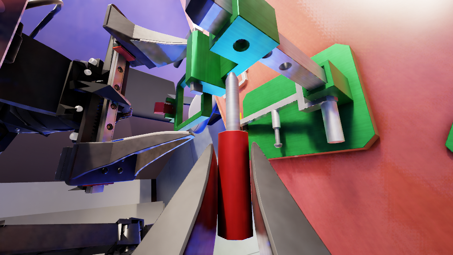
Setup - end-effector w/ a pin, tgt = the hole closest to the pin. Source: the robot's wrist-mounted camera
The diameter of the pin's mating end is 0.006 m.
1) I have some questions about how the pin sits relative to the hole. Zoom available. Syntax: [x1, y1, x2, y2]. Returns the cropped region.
[170, 0, 310, 140]
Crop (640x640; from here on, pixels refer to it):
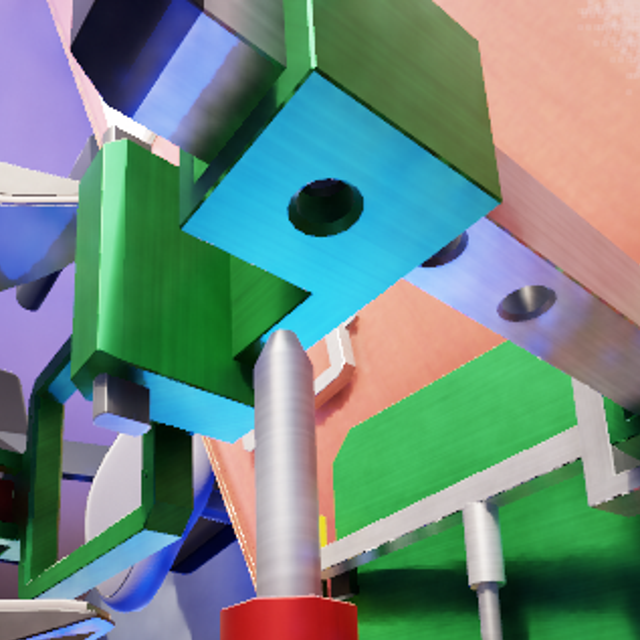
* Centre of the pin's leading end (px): (283, 335)
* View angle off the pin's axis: 55 deg
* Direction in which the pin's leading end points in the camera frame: [-0.01, -0.96, 0.29]
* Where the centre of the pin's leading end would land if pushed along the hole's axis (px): (275, 191)

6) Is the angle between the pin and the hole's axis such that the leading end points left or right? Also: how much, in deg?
Right, 1 deg

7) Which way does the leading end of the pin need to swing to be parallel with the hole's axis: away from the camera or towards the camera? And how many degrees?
Towards, 1 deg

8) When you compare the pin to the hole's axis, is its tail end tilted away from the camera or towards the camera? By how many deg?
Towards, 1 deg

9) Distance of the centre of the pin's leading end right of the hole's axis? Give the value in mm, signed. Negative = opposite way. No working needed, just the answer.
-5

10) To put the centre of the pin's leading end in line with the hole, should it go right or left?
Right

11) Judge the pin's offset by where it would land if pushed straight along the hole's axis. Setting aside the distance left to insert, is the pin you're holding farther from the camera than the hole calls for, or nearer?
Nearer
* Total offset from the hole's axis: 6 mm
